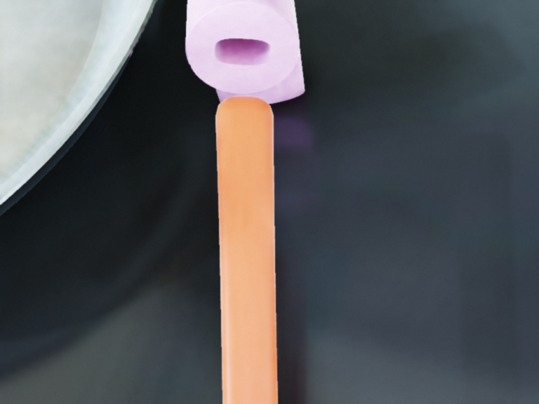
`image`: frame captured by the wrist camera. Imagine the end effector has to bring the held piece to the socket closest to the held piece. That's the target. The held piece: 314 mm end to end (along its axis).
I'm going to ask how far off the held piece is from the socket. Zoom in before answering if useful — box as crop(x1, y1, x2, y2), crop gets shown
crop(50, 0, 370, 320)
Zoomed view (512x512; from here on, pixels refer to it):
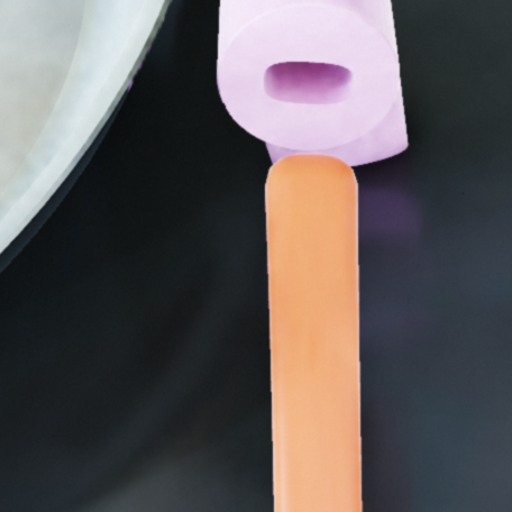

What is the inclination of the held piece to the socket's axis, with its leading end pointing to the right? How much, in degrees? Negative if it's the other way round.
1.3

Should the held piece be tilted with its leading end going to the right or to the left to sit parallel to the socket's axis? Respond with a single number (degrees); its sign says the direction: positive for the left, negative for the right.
1.3

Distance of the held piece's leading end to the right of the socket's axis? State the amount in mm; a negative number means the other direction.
-0.3

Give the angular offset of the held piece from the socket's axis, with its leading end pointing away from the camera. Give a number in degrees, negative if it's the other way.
-19.9

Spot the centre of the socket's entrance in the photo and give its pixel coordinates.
(309, 83)

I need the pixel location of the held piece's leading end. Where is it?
(310, 158)

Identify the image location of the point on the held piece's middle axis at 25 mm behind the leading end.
(313, 288)

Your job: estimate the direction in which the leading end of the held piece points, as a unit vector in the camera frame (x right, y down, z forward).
[-0.03, -0.95, 0.30]

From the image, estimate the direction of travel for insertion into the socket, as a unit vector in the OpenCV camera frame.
[-0.05, -0.79, 0.61]

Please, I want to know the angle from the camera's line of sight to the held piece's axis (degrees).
62.9

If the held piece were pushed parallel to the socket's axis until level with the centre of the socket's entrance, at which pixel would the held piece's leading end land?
(307, 83)
